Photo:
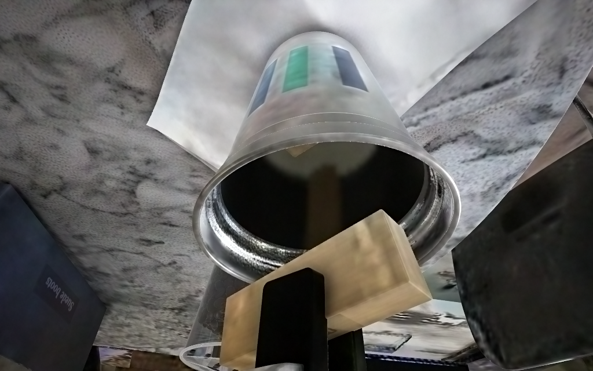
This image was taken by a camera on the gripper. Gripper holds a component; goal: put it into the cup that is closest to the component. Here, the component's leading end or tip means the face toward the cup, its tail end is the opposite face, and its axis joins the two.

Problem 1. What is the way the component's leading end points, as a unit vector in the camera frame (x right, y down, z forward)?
[-0.06, -0.67, 0.74]
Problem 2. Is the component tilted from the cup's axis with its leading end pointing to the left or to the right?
left
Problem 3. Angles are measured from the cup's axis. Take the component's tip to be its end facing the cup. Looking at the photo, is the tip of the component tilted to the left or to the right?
To the left.
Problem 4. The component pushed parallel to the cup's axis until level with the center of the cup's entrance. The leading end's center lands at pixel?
[305, 246]
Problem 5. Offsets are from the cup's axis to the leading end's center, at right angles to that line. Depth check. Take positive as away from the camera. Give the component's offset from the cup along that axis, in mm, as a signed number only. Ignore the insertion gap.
+5
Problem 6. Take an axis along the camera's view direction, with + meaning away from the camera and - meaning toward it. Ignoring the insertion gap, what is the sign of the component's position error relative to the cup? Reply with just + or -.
+
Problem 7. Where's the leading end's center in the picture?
[305, 266]
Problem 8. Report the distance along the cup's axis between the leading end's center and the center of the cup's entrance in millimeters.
9 mm
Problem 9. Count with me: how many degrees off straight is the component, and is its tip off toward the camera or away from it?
4 degrees, away from the camera.
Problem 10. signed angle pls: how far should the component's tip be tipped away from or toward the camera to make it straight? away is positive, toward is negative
-4°
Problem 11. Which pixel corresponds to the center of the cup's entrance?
[322, 238]
